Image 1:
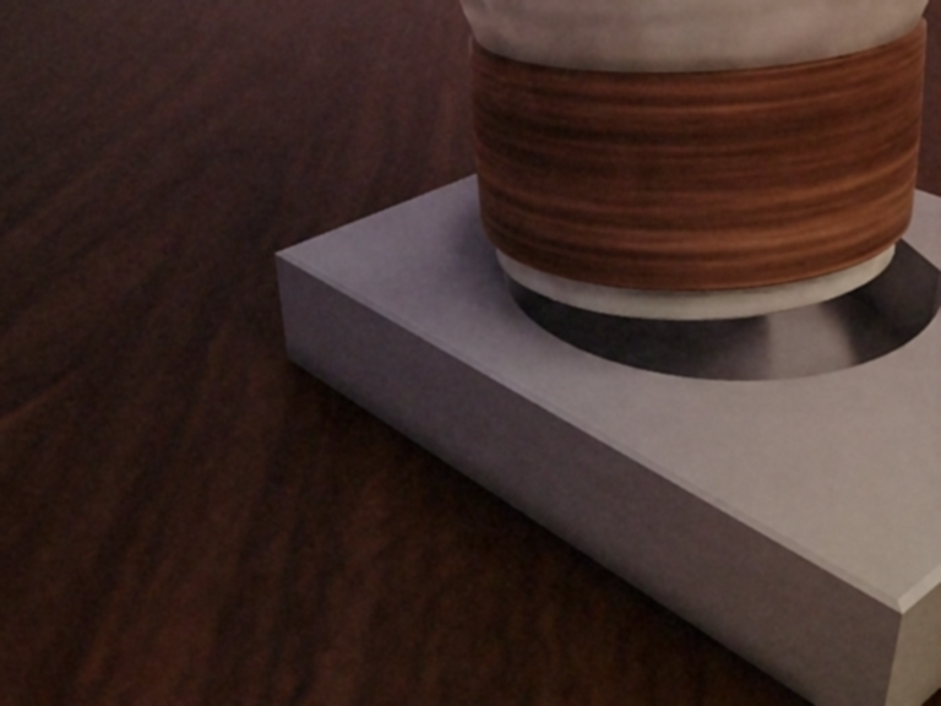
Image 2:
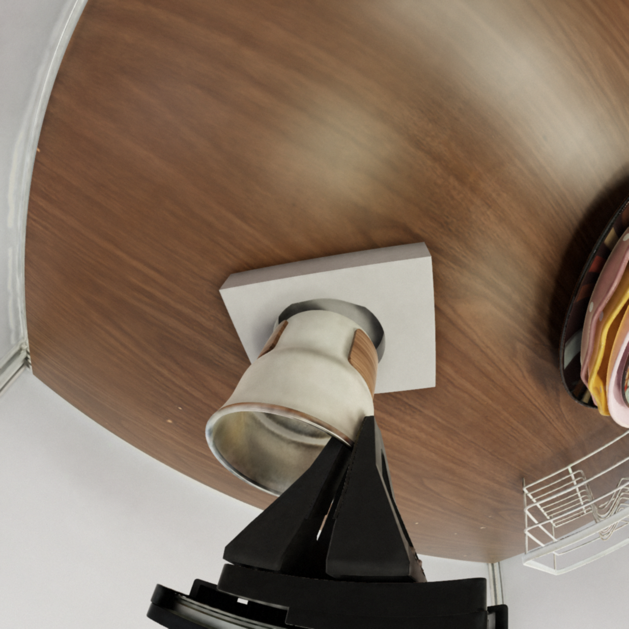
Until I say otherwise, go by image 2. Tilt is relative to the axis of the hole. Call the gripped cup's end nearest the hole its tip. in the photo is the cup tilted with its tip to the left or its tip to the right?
right
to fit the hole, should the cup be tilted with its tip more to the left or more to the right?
left
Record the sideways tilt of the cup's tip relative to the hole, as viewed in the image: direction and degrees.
Right, 7°
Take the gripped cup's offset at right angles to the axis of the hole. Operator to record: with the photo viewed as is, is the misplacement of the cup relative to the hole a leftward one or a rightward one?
Leftward
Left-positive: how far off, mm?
2 mm
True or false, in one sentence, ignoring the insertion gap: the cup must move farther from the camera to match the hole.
False, it must not move farther from the camera.
